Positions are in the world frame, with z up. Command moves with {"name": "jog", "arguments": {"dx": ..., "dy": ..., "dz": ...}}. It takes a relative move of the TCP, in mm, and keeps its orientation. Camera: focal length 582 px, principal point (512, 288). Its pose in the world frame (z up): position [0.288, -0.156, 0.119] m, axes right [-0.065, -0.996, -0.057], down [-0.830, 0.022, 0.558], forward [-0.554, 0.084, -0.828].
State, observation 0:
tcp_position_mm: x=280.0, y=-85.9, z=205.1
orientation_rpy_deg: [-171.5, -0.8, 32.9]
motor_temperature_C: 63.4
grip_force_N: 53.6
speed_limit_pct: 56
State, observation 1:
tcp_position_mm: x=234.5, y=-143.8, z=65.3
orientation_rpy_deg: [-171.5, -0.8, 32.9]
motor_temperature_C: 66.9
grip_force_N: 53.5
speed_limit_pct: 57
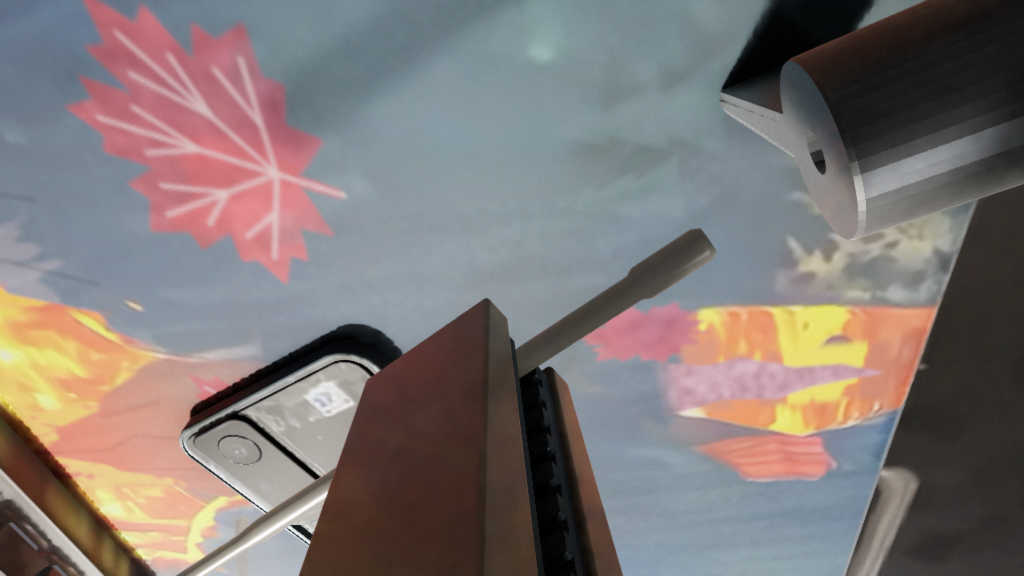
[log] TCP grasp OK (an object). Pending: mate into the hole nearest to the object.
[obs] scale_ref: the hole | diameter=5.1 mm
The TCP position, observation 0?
x=280.0, y=-85.9, z=205.1

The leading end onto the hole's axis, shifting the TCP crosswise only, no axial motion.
{"name": "jog", "arguments": {"dx": 5.2, "dy": 2.1, "dz": -0.3}}
